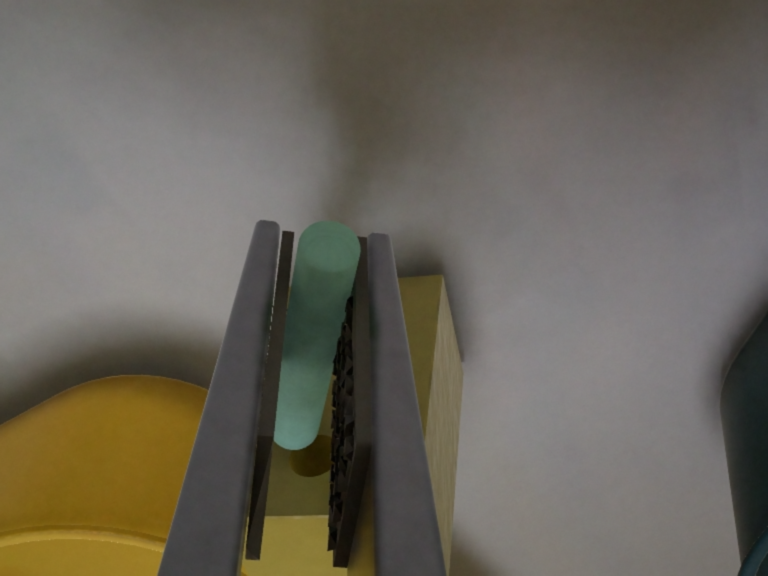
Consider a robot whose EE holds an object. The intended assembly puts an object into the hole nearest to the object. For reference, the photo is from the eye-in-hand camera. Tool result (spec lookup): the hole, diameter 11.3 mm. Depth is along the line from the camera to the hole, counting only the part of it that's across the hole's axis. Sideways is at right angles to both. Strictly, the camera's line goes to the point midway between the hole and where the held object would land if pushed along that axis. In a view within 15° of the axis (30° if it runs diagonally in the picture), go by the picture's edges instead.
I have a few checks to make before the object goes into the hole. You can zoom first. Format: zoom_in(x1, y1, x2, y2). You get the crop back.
zoom_in(150, 260, 430, 540)
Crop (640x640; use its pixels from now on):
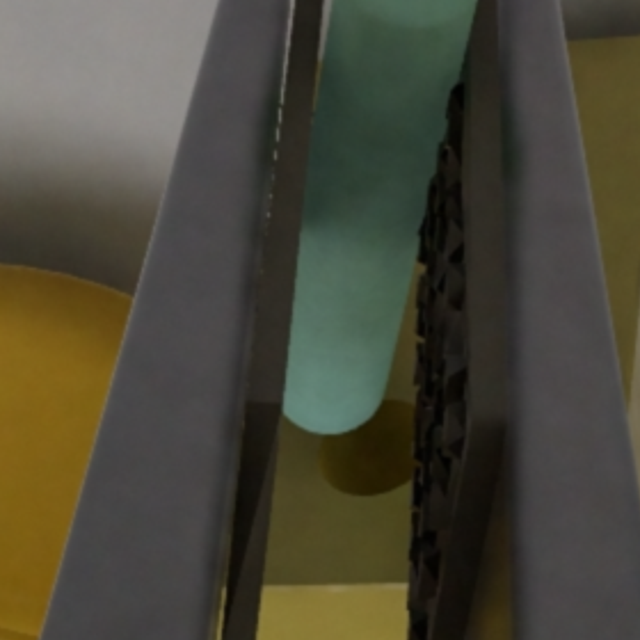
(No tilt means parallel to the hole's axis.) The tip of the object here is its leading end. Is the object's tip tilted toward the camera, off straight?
No.
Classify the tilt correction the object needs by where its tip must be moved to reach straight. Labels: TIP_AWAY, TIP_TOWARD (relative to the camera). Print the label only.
TIP_TOWARD
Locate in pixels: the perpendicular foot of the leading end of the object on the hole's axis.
(360, 407)
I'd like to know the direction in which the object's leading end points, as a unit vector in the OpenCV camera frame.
[-0.16, 0.49, 0.86]
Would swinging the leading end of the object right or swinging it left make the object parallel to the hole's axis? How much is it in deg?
12° right
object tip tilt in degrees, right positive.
-12
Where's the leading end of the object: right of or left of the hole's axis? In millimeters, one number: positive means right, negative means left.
-2
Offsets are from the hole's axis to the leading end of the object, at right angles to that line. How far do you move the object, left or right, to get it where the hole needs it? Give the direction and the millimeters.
2 mm right
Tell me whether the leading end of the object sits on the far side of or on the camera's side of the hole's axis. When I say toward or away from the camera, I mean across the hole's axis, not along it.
far side
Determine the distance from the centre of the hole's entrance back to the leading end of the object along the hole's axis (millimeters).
6
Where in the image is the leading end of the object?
(328, 381)
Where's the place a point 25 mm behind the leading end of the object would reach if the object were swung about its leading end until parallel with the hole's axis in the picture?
(252, 192)
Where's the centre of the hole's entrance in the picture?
(376, 446)
